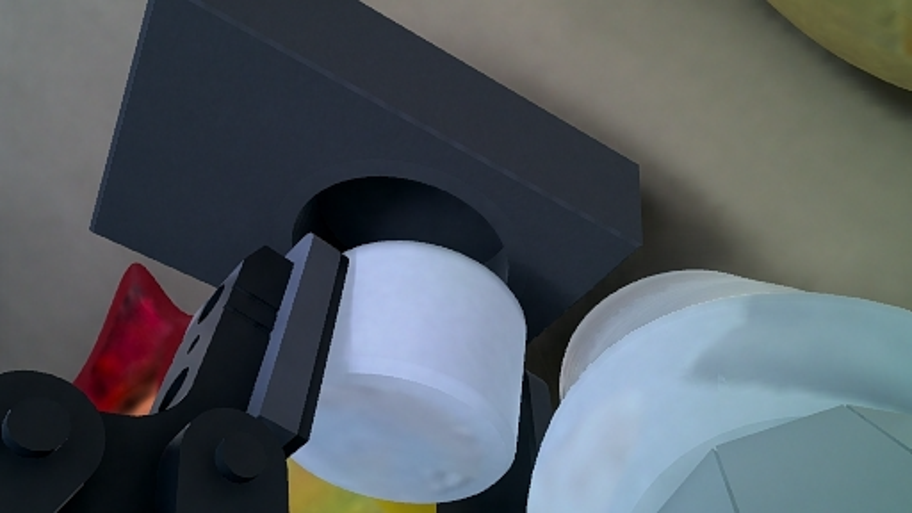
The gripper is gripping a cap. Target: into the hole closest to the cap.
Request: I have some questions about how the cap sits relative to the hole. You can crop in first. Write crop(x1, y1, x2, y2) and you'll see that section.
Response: crop(250, 63, 700, 513)
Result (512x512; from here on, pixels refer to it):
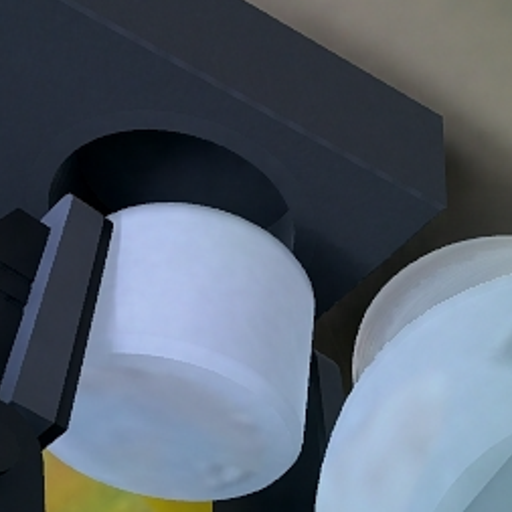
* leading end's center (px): [190, 289]
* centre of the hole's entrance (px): [170, 227]
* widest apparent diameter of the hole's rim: 250 px
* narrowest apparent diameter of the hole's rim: 170 px
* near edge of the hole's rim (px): [191, 134]
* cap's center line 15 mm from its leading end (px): [171, 372]
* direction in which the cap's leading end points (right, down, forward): [0.14, -0.70, 0.70]
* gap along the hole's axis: 8.8 mm
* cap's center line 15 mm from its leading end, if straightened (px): [170, 372]
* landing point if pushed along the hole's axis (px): [200, 246]
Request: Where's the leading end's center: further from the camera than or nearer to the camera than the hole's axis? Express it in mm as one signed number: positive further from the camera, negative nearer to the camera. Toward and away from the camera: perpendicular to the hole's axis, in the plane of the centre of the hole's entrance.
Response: 2.6
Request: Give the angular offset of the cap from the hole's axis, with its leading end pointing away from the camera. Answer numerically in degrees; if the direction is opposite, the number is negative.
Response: 0
